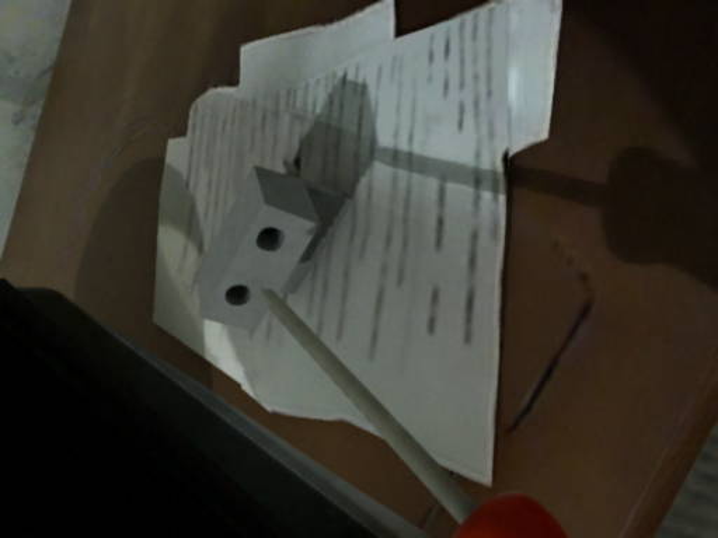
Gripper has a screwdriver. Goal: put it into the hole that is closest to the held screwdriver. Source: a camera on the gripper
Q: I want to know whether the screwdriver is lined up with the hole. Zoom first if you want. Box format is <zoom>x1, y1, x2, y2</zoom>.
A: <zoom>180, 230, 330, 380</zoom>
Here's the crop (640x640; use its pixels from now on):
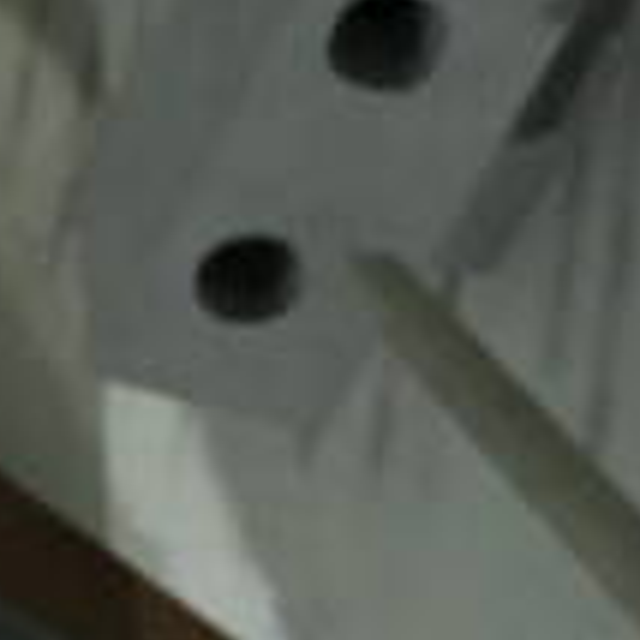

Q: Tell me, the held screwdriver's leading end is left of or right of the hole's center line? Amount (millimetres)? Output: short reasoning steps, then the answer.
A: Leading end at (352, 254), hole at (388, 41)
Gap along the axis ≈ 24.9 mm
Pushed straight in, it lands at (313, 93)
Its miss has a component of 85.6 px left
Scale that way ≈ 10.91 px/mm
Offset = 85.6 / 10.91 = 7.8 mm
=> Left, 7.8 mm

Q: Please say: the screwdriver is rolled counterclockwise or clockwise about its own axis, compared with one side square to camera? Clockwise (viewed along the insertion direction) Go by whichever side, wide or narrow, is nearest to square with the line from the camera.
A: Clockwise

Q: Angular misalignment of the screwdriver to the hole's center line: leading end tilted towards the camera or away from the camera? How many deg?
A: Away, 7°

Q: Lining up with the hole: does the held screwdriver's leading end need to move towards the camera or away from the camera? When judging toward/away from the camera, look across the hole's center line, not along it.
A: Towards

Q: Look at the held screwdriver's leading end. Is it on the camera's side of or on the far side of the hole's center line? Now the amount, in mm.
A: Far side, 3.6 mm

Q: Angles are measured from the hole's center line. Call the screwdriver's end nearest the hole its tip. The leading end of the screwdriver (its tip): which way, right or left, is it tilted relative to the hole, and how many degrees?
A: Left, 16°

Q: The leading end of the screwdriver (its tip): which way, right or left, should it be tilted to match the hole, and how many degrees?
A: Right, 16°

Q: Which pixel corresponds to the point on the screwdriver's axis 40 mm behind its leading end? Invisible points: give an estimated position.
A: (560, 480)

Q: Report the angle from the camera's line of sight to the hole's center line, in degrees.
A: 34°

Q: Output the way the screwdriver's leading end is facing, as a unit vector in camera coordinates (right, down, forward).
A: [-0.50, -0.39, 0.77]

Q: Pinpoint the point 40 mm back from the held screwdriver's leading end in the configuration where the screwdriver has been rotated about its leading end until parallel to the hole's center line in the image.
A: (428, 578)

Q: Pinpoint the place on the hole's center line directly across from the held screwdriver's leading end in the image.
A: (433, 199)
